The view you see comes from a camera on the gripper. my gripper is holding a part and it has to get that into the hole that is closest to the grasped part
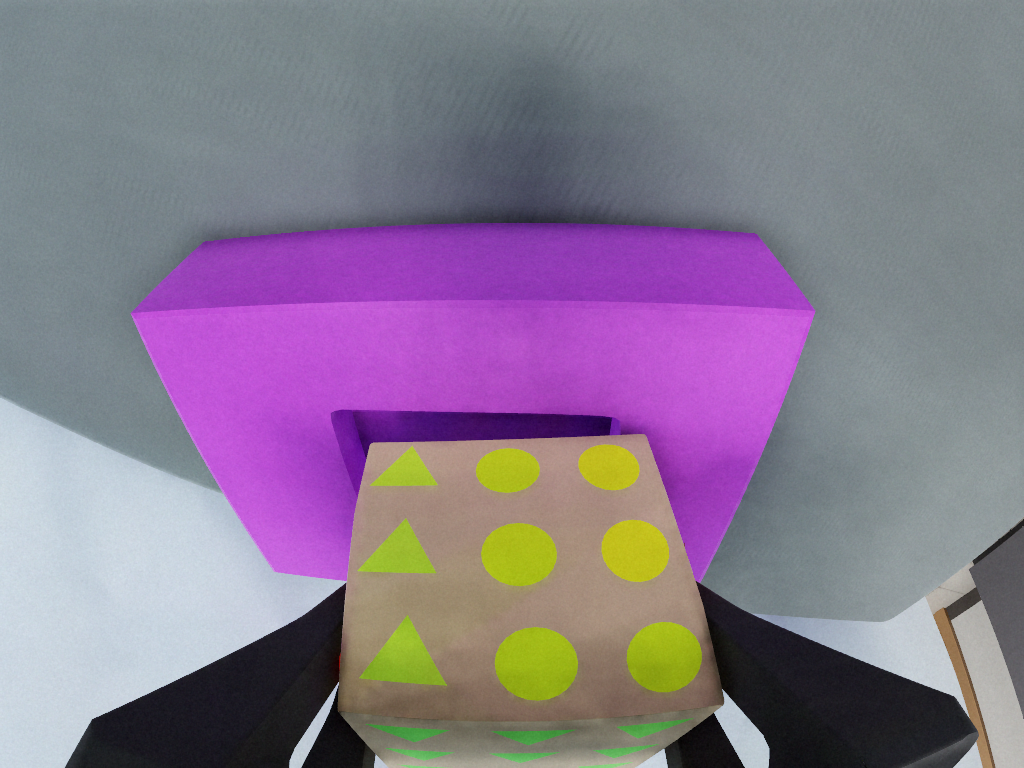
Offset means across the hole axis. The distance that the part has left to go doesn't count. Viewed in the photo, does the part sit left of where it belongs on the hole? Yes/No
No
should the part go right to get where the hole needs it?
no
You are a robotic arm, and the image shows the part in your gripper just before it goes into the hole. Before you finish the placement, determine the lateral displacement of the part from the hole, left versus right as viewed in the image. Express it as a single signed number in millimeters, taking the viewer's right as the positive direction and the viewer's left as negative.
+8 mm
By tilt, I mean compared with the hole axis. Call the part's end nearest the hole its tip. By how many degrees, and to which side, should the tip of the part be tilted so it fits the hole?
3.4° to the right
